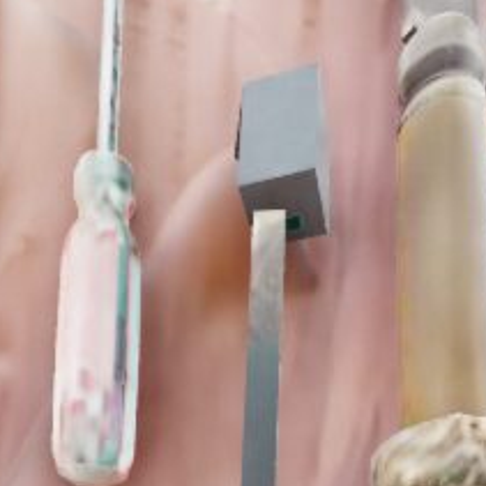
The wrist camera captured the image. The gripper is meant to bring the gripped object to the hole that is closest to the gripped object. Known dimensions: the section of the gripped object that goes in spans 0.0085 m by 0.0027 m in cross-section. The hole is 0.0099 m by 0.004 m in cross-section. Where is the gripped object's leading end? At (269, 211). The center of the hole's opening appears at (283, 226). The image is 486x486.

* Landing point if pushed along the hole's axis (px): (270, 199)
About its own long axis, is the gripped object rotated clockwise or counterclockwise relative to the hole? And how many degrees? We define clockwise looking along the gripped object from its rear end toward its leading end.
Clockwise, 11 degrees
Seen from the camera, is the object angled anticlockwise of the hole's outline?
No
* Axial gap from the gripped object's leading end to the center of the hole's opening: 4.1 mm
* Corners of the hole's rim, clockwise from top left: (264, 223), (298, 216), (301, 228), (267, 235)
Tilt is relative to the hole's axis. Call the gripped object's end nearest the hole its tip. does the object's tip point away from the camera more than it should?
no
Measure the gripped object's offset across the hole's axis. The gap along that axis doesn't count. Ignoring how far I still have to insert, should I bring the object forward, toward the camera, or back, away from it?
I should bring it back.
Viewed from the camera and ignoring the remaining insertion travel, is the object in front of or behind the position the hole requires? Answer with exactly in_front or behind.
in_front
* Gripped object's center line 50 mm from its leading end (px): (262, 378)
